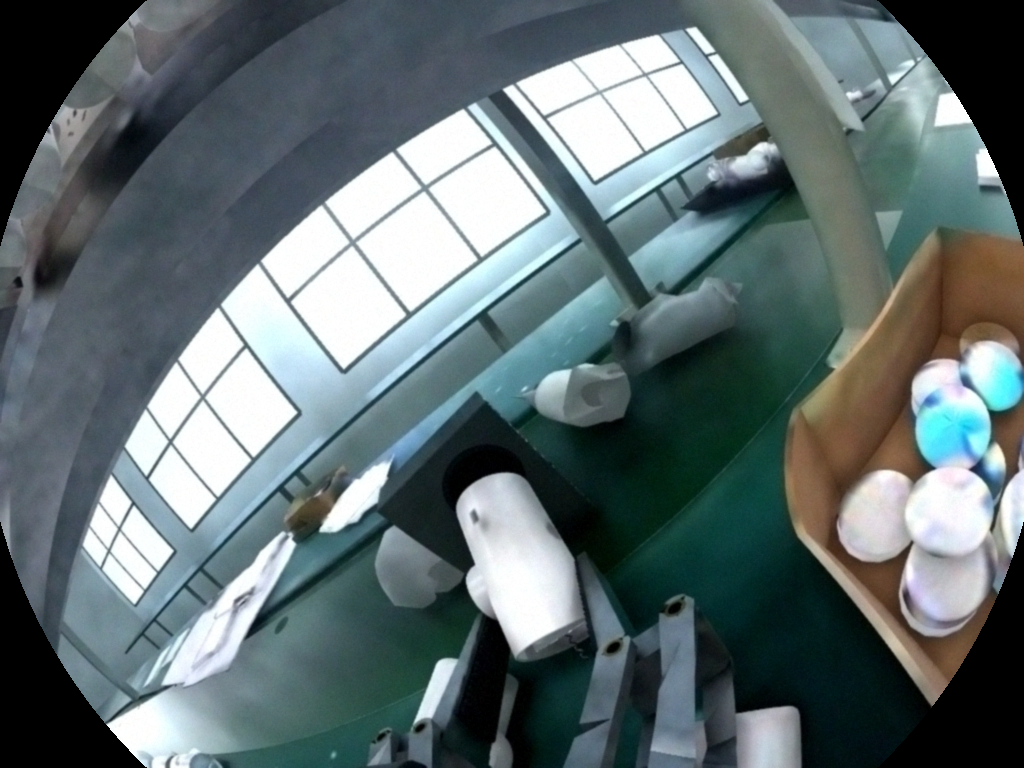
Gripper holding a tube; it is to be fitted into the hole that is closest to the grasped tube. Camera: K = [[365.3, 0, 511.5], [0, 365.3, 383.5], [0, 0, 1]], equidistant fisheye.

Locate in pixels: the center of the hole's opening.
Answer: (484, 484)
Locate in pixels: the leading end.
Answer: (492, 498)
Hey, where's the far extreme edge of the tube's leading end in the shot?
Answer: (501, 517)
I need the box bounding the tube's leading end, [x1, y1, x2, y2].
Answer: [456, 471, 527, 522]
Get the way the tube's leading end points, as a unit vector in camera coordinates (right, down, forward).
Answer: [-0.37, -0.50, 0.79]
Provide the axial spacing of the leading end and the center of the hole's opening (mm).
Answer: 19 mm
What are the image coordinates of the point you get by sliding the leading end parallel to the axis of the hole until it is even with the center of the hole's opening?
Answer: (486, 484)
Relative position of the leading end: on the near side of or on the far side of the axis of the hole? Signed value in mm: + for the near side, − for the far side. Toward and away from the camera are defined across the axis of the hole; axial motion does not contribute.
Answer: -1
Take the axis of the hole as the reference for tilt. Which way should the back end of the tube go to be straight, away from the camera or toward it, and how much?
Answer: Toward the camera, 22 degrees.
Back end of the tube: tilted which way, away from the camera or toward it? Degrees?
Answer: Away from the camera, 22°
